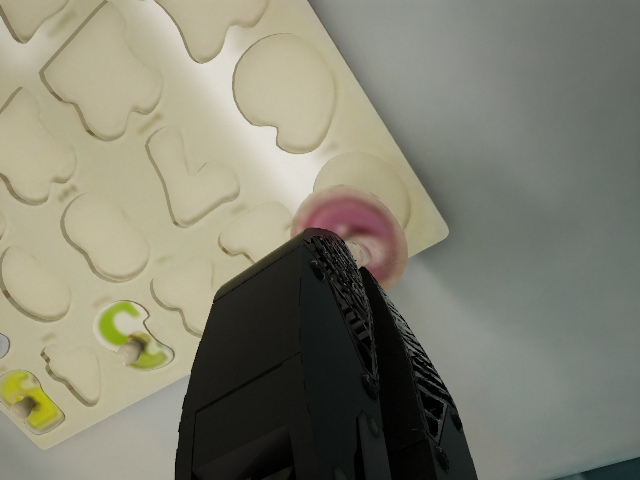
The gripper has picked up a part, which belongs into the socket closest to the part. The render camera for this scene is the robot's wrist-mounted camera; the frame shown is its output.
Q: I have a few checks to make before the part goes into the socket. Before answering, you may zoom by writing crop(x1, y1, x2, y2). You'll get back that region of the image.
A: crop(230, 70, 510, 350)
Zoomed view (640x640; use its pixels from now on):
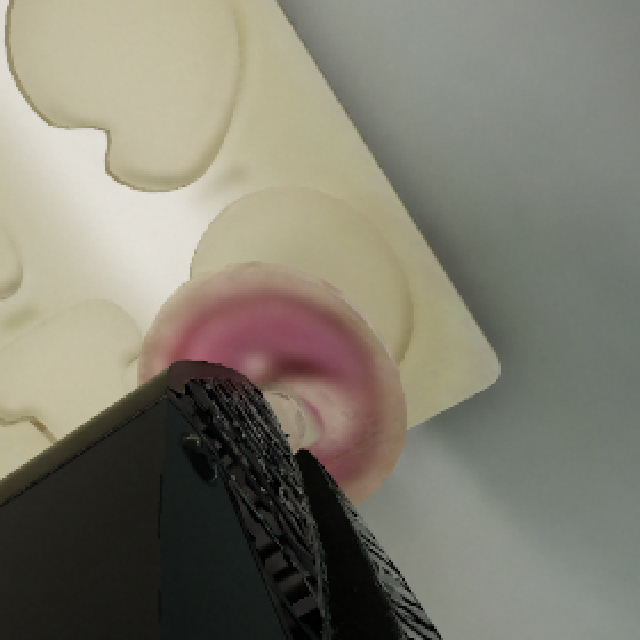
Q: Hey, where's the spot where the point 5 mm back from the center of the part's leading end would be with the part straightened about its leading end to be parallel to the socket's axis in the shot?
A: [272, 403]
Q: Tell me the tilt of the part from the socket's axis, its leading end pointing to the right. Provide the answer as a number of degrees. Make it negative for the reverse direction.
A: -2
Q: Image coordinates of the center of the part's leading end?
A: [275, 391]
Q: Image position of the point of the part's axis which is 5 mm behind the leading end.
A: [272, 405]
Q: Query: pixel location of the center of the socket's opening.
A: [300, 304]
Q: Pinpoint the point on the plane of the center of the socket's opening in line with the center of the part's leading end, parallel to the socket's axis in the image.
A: [294, 322]
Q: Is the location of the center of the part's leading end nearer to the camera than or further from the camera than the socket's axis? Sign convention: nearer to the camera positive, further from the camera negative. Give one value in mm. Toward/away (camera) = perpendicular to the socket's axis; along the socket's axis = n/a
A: -4
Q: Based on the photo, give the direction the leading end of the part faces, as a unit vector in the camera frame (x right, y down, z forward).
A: [0.15, -0.44, 0.89]
